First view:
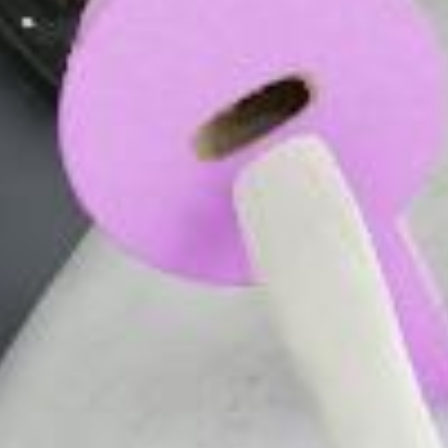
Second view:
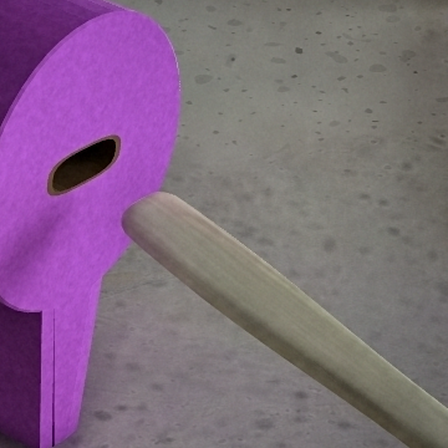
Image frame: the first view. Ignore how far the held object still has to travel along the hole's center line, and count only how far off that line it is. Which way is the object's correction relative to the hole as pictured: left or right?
Left
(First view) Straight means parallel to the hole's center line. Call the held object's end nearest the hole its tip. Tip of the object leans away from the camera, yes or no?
No
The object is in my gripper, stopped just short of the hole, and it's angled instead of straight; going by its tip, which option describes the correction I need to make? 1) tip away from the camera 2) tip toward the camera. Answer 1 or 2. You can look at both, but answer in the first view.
1
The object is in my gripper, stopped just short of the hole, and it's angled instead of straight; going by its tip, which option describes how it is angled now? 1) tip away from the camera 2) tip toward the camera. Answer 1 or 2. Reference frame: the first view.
2
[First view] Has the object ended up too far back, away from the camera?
Yes
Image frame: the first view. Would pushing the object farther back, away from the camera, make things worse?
Yes
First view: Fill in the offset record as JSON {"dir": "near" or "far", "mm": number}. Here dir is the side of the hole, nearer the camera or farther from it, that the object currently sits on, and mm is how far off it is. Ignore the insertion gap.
{"dir": "far", "mm": 3.6}
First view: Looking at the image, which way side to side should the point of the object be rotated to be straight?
Right
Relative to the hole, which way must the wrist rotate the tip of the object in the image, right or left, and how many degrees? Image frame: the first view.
Right, 5 degrees
